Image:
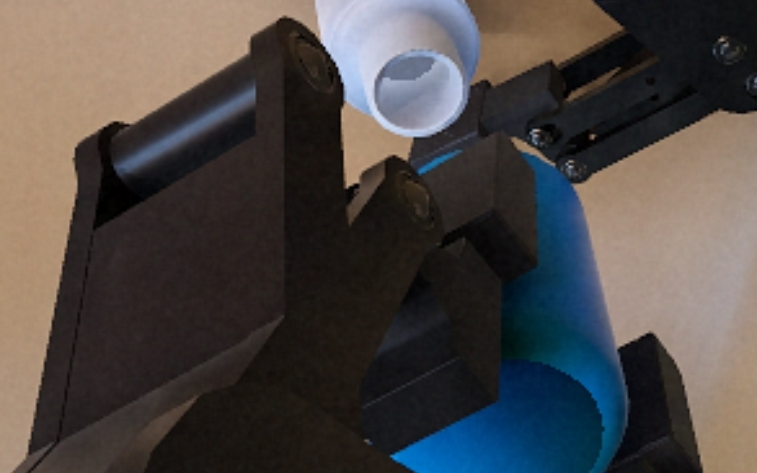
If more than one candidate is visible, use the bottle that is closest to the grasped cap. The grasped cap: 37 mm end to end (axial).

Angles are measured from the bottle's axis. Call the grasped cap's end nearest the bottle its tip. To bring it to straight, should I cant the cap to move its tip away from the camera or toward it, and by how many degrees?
Tip toward the camera, 3°
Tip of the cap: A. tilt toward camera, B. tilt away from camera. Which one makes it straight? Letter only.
A
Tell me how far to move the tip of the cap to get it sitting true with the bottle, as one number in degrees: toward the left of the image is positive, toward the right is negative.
9°
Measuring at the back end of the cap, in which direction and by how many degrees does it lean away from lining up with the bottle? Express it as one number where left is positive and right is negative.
+9°
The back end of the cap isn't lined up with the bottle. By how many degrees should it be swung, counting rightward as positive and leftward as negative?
+9°
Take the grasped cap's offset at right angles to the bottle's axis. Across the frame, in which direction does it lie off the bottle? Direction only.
right
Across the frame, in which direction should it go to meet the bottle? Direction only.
left
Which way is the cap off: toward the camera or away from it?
Away from the camera, 6 mm.
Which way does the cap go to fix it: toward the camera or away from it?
Toward the camera, 6 mm.
